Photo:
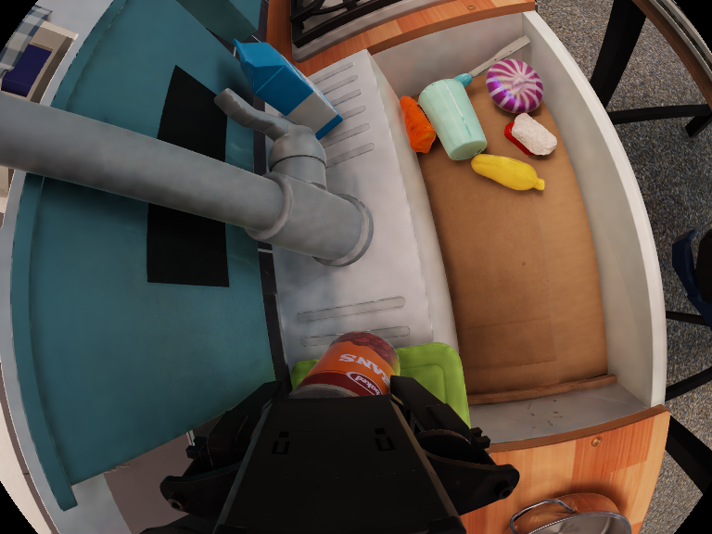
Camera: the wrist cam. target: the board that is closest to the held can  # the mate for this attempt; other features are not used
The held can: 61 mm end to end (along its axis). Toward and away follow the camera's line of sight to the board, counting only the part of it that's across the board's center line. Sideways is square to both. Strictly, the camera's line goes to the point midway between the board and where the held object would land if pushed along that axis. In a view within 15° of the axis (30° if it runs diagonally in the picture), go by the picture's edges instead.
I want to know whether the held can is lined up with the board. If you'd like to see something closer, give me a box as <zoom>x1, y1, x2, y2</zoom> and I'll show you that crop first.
<zoom>200, 180, 540, 520</zoom>
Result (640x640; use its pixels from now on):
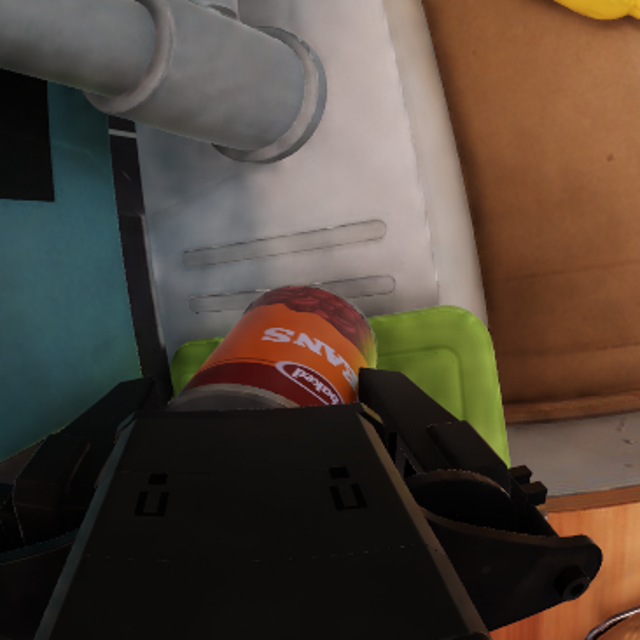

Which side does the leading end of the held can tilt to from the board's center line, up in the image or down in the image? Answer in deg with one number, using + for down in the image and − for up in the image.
-17.0

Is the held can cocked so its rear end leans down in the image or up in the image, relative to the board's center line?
Down

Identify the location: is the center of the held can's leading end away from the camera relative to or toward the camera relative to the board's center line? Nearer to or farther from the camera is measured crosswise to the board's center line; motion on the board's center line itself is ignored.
Toward

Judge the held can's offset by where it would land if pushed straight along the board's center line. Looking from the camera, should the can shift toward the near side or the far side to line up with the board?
Far side

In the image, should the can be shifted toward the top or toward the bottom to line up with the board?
Toward the bottom

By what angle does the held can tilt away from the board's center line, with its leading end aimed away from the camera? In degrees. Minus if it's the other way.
1.3
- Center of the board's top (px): (308, 437)
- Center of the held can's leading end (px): (306, 349)
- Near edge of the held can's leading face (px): (357, 306)
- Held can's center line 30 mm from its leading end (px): (281, 400)
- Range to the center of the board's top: 19.1 cm
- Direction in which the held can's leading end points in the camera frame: [0.23, -0.13, 0.96]
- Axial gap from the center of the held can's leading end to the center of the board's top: 10.5 mm
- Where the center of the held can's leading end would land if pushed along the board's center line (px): (319, 342)
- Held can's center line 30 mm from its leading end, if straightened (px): (257, 377)
